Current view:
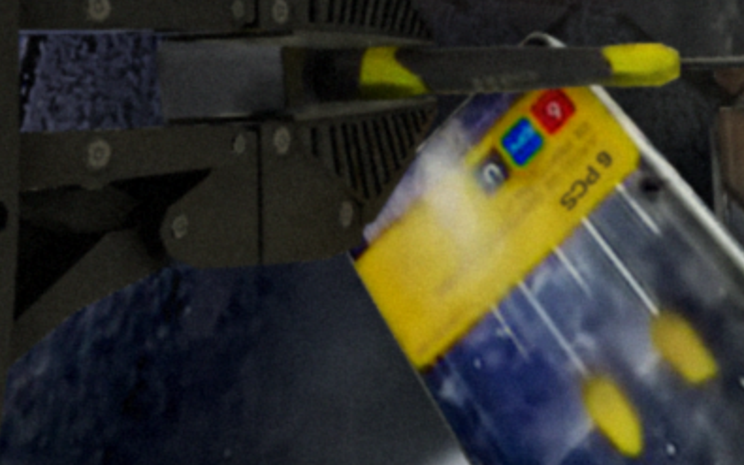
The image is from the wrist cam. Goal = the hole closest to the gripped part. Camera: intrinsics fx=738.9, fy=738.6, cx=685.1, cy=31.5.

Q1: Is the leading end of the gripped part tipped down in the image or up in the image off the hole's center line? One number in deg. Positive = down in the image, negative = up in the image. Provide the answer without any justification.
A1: -1
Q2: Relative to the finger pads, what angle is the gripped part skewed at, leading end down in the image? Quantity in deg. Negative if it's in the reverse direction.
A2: -1
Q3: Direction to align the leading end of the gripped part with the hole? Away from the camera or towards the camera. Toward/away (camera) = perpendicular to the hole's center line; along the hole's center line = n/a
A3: Towards
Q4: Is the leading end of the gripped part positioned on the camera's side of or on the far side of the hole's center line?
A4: Far side
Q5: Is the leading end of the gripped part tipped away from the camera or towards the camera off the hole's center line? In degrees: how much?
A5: 0 degrees
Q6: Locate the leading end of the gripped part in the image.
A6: [323, 75]
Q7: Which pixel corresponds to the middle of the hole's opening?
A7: [316, 74]
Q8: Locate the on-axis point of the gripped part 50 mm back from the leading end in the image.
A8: [512, 69]
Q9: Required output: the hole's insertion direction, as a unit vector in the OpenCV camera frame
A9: [-1.00, 0.04, -0.05]
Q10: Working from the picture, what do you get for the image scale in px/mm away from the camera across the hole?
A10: 1.7
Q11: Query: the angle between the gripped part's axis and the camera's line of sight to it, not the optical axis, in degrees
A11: 67 degrees
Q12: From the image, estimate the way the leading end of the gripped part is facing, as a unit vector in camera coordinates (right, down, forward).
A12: [-1.00, 0.03, -0.05]
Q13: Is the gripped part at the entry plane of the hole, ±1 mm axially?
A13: Yes
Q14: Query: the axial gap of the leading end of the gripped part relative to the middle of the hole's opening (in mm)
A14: 0.6 mm
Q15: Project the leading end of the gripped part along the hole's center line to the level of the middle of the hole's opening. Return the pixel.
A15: [321, 75]
